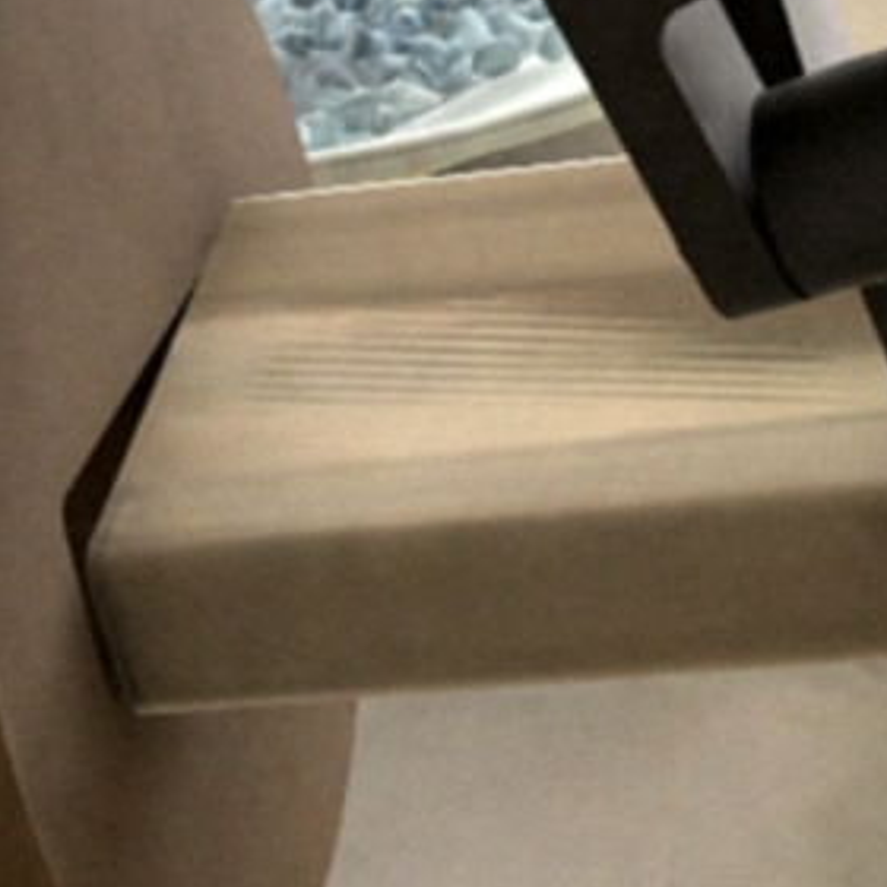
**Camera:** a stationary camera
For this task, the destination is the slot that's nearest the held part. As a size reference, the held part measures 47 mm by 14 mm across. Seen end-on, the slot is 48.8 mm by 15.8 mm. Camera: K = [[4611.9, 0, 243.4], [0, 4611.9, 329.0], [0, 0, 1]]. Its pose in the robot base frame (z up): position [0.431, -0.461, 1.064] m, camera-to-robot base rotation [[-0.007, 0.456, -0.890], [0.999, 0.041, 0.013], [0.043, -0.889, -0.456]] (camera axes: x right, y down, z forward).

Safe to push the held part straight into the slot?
Not yet. Roll the held part 7.8° clockwise, as seen from its rear end. Then guide it straight in.
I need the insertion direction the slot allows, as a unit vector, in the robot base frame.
[-0.24, -0.93, -0.27]
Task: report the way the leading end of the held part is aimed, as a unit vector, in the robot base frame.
[-0.23, -0.93, -0.27]
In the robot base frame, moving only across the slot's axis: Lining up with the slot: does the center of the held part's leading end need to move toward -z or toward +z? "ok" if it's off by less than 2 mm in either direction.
ok
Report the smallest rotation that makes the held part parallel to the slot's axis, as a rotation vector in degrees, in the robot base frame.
[0, 0, 0]
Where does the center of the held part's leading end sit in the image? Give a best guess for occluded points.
(184, 445)
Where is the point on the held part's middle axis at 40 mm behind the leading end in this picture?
(725, 395)
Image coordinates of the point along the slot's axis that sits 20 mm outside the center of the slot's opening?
(445, 421)
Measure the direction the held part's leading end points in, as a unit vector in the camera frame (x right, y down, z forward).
[-0.94, 0.10, 0.32]
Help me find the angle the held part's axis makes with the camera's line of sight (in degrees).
70.6°
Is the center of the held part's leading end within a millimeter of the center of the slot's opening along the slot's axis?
Yes
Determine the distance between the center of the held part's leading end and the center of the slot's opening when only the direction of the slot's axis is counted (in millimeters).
0 mm
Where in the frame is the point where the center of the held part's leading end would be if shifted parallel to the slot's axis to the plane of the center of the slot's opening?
(182, 445)
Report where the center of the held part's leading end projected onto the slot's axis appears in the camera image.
(182, 445)
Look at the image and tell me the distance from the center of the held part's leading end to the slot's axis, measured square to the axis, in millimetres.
1 mm
